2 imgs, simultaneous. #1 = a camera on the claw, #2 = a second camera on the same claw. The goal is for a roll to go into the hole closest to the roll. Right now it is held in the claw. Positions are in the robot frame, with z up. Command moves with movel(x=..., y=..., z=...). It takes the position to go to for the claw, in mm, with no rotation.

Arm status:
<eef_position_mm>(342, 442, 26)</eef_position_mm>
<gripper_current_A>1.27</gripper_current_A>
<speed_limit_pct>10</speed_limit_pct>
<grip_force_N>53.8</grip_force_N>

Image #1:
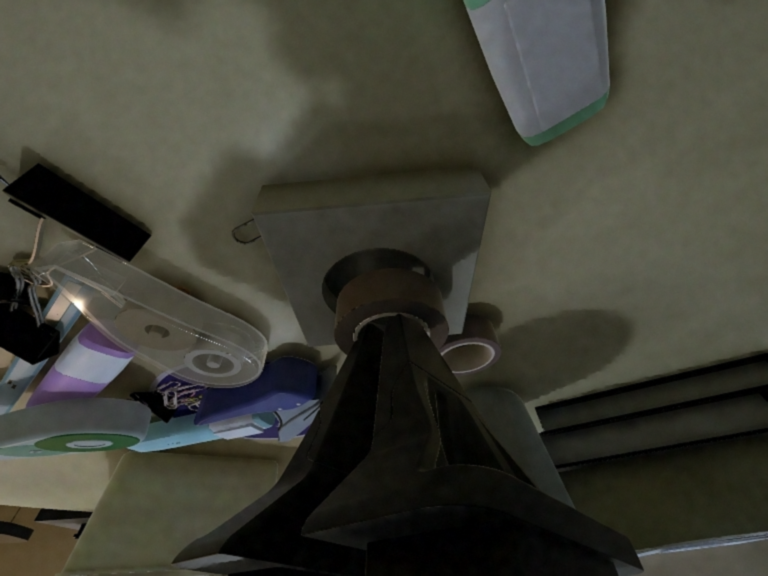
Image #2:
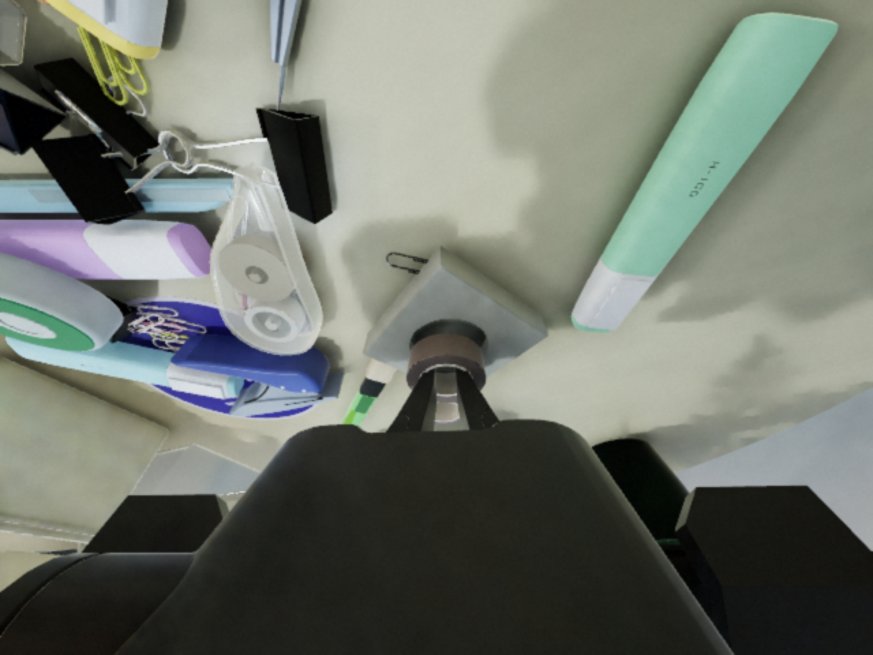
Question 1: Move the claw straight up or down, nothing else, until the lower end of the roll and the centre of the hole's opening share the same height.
movel(x=342, y=442, z=25)
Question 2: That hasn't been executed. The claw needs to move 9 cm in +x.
movel(x=432, y=442, z=26)
